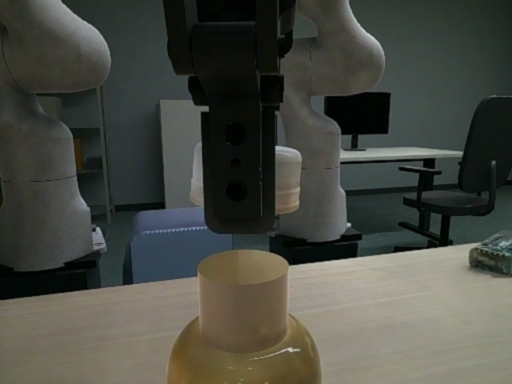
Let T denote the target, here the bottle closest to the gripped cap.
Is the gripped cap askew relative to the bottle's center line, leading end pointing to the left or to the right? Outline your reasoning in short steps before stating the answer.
Leading end at (244, 201)
10 mm back along its center line: (246, 175)
If it were straight, that would be at (244, 175)
The difference has a component of 2.4 px to the right
At about 2.67 px/mm, that's 2.4 / 2.67 = 0.9 mm
Its top leans asin(0.9 / 10) = 5° that way, so its leading end points to the left
Answer: left

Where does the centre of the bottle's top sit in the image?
(243, 265)

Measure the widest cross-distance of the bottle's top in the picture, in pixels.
91

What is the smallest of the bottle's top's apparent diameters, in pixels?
35

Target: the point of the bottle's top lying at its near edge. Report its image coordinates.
(243, 284)

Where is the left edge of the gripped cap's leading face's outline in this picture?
(190, 197)

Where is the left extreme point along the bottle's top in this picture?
(197, 265)

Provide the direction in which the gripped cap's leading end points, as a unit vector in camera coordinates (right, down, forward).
[-0.08, 0.98, 0.18]

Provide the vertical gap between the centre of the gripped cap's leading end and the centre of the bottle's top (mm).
24.8

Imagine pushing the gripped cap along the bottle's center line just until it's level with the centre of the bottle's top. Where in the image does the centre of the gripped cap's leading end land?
(245, 263)

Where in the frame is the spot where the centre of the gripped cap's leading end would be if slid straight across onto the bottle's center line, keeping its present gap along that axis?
(242, 202)
